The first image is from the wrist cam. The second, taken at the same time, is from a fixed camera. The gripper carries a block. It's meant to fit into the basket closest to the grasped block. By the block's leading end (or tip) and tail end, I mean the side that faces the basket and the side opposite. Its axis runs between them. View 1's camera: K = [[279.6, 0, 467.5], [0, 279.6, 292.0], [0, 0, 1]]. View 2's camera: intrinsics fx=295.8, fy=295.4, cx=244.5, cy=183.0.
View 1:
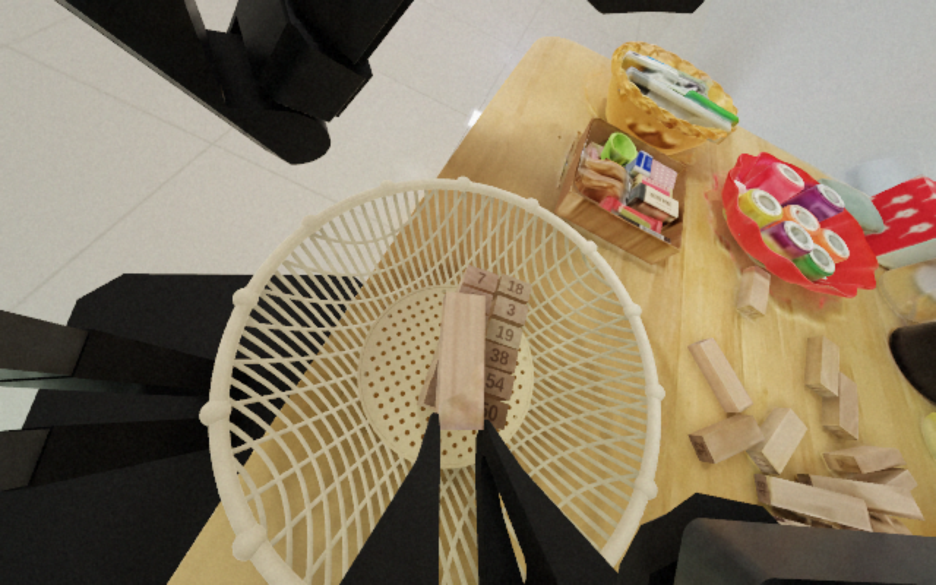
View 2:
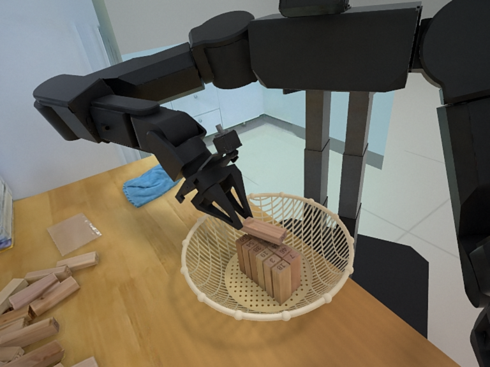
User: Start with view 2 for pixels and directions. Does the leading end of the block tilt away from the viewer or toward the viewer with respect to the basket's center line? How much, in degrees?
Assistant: Toward, 0.7 deg
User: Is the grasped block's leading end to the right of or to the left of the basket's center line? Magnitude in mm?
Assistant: Left, 0.5 mm
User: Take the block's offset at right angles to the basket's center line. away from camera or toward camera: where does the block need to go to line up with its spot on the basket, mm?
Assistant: toward camera, 10.9 mm
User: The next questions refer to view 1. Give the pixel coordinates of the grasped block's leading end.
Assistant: (458, 359)
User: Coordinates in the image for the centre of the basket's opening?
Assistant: (472, 349)
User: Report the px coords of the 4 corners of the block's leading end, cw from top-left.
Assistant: (442, 299), (478, 303), (476, 427), (433, 427)
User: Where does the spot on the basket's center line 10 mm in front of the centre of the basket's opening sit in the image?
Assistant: (477, 345)
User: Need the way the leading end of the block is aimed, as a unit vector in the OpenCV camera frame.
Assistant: [-0.22, 0.35, 0.91]
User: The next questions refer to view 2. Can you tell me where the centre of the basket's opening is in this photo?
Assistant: (264, 240)
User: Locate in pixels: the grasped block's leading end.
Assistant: (263, 233)
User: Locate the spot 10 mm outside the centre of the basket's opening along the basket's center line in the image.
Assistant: (264, 235)
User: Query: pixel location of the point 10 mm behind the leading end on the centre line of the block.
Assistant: (263, 228)
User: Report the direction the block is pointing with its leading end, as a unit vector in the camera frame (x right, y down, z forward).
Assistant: [0.12, 0.84, 0.53]
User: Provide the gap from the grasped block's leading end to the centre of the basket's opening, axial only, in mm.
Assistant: 3.0 mm
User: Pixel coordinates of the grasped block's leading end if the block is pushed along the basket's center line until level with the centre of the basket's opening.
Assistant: (264, 235)
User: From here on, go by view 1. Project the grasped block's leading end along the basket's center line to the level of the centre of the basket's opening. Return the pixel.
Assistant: (457, 360)
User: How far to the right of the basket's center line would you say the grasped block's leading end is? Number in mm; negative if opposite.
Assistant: -8.8
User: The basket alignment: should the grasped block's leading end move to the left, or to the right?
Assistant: Right
